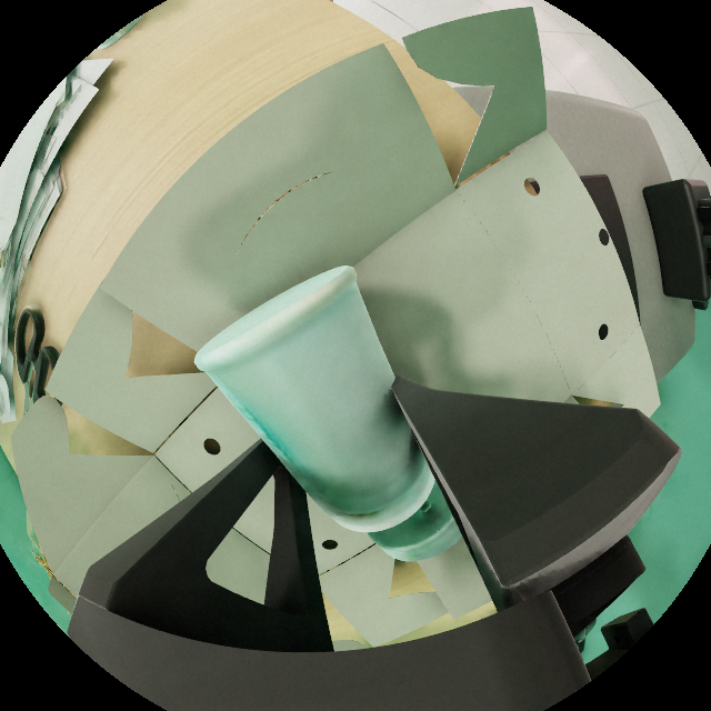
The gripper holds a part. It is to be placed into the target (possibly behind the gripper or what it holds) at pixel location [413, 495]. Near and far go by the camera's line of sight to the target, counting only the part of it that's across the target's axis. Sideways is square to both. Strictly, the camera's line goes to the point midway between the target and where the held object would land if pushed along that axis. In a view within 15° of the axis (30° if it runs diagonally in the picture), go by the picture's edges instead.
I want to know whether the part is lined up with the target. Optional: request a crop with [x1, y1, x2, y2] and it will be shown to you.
[140, 190, 570, 620]
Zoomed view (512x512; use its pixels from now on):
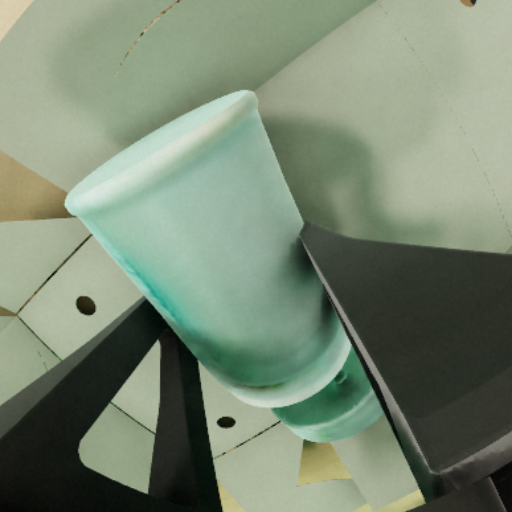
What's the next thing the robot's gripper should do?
Swing the part's back end 8° left and 14° away from the camera, pivoting on its leading end. Shift the part 5.4 mm right and 3.7 mm toward the camera. Then slide it straight in.
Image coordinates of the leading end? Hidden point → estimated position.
(283, 345)
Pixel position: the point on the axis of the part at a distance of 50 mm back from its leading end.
(207, 229)
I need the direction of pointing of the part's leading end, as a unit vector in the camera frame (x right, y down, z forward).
[0.43, 0.82, 0.38]
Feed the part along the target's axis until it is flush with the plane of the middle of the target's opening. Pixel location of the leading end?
(309, 369)
